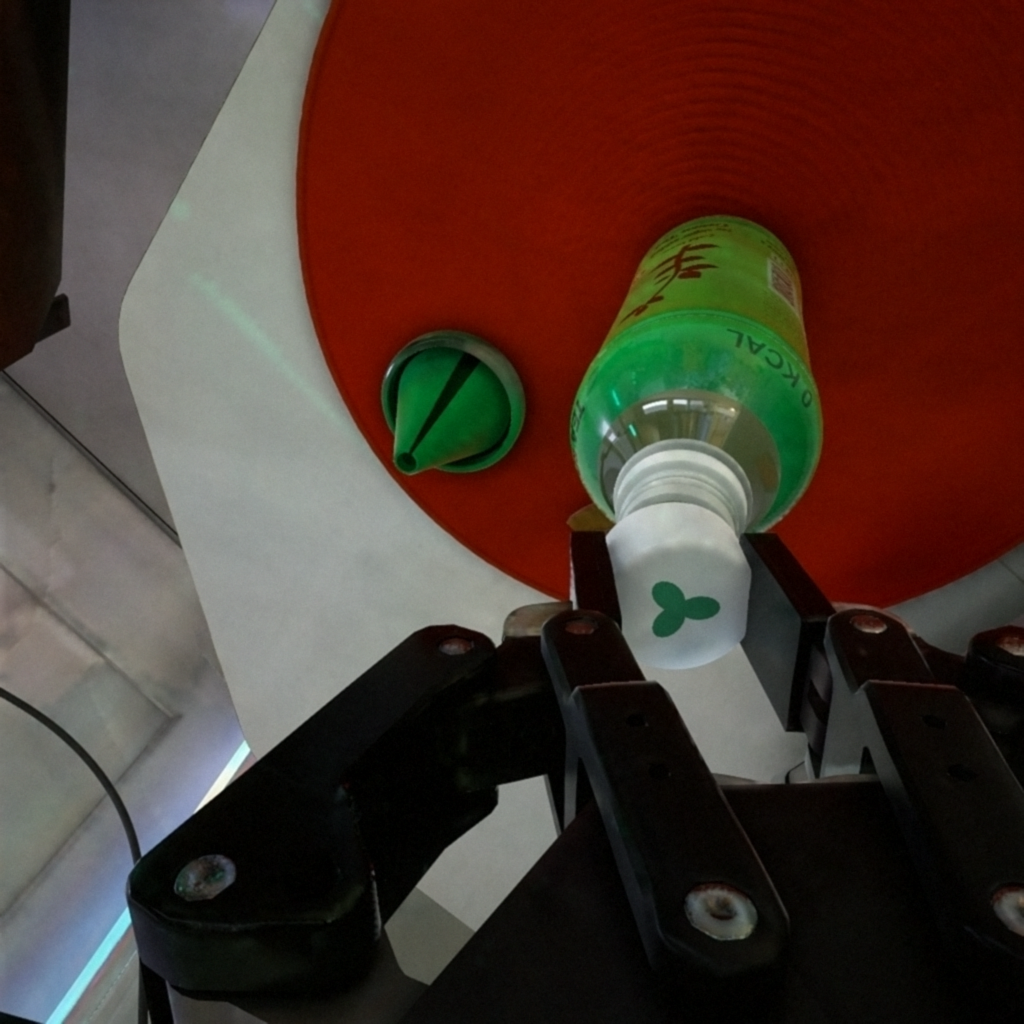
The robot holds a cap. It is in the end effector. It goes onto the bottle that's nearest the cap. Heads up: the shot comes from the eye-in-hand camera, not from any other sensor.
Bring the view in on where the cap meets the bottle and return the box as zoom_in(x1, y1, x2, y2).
zoom_in(550, 420, 800, 670)
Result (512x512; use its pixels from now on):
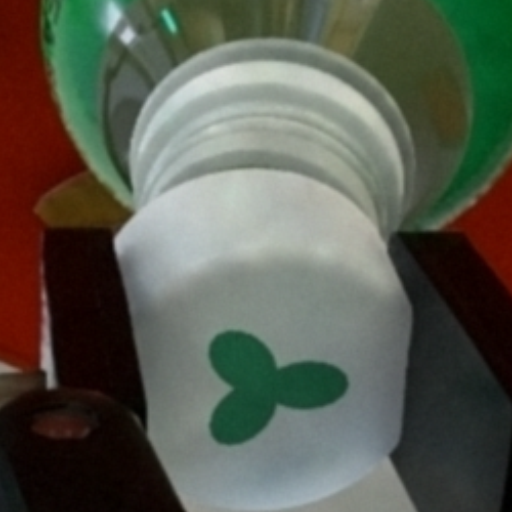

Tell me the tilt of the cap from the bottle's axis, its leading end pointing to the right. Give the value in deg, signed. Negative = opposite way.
-13

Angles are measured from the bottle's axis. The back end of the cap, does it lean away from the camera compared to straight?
No

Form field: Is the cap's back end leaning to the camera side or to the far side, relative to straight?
The back end leans 4° to the camera side.

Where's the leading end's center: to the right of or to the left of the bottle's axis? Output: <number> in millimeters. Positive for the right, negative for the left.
-0.8

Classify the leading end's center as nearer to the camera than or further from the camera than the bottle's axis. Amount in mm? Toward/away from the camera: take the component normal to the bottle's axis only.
1.5 mm nearer
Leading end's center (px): (241, 298)
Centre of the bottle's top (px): (256, 252)
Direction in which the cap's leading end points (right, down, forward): [0.01, -0.45, 0.89]

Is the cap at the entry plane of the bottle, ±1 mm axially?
No
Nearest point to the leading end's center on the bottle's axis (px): (246, 311)
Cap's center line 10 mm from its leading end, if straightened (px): (231, 354)
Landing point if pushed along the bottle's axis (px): (250, 240)
